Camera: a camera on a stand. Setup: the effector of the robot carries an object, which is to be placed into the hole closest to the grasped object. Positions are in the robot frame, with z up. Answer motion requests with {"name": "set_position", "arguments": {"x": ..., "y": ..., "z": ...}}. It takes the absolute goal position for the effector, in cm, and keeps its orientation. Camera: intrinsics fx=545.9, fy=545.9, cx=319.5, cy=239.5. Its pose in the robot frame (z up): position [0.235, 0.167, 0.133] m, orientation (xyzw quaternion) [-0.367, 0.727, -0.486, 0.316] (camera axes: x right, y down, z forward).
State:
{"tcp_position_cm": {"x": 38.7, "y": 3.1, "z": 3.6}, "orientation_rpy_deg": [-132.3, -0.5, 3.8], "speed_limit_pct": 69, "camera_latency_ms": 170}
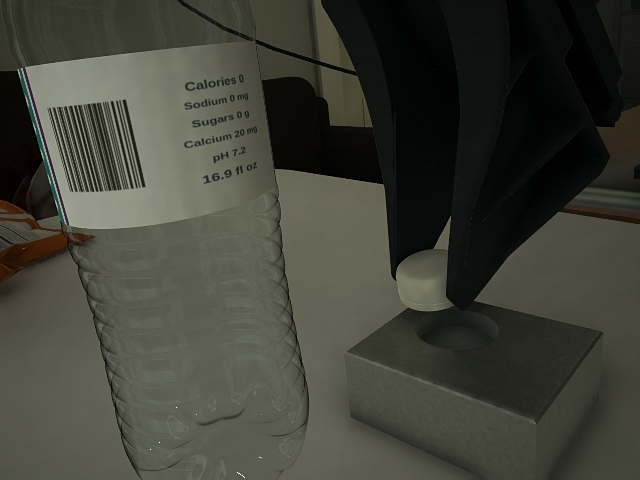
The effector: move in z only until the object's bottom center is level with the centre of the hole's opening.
{"name": "set_position", "arguments": {"x": 38.7, "y": 3.1, "z": 2.9}}
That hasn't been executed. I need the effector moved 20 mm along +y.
{"name": "set_position", "arguments": {"x": 38.7, "y": 5.1, "z": 3.6}}
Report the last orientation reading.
[-132.3, -0.5, 3.8]
